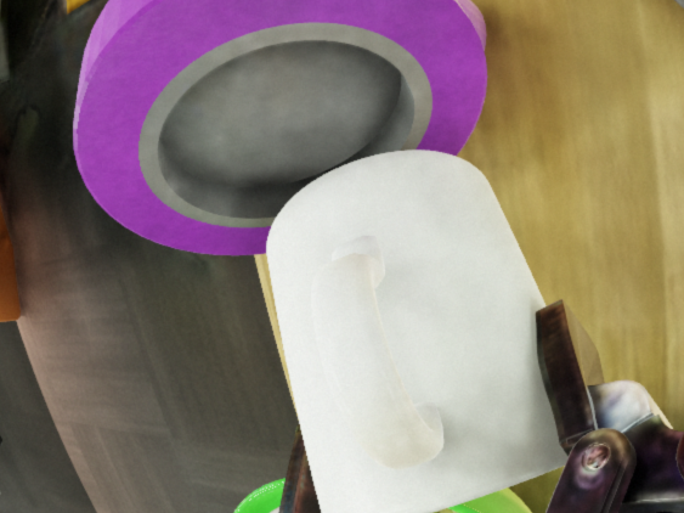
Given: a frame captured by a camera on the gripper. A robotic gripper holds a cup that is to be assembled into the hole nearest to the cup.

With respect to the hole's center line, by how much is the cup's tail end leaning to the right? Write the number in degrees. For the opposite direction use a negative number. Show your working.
Leading end at [376, 213]
50 mm back along its center line: [428, 372]
If it were straight, that would be at [431, 371]
The difference has a component of 3.3 px to the left
At about 3.87 px/mm, that's 3.3 / 3.87 = 0.9 mm
Its tail end leans asin(0.9 / 50) = 1° that way, so its leading end points to the right
Answer: -1

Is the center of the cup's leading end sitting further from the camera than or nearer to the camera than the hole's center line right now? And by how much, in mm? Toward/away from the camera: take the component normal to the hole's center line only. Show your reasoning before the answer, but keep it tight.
Leading end at [376, 213], hole at [288, 143]
Gap along the axis ≈ 11.4 mm
Pushed straight in, it lands at [365, 183]
Its miss has a component of 61.6 px further from the camera
Scale that way ≈ 2.16 px/mm
Offset = 61.6 / 2.16 = 28.5 mm
Answer: Further, 28.5 mm
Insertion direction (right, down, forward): [-0.32, -0.86, 0.40]
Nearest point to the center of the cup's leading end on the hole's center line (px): [296, 176]
